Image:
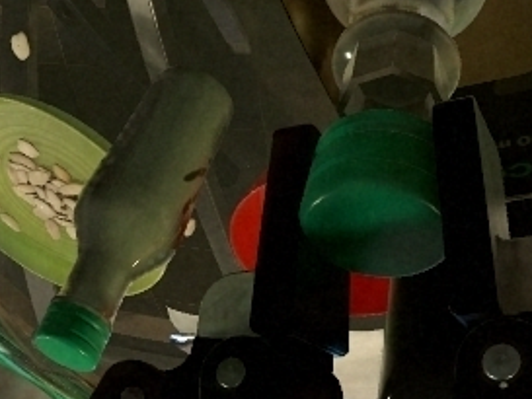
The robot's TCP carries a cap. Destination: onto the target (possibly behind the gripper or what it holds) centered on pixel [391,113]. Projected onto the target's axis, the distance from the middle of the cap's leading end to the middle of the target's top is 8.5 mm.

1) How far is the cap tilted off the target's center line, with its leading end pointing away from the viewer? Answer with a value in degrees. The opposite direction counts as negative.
-3

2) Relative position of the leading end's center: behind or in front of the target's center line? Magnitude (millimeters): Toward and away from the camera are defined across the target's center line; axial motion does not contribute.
4.7 mm behind

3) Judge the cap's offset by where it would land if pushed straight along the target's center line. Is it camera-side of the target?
No.
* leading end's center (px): x=387, y=163
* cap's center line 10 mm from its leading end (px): x=381, y=205
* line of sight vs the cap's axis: 45°
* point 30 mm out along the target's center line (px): x=380, y=238
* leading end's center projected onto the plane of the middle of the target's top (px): x=390, y=133
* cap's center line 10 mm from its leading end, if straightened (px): x=383, y=204
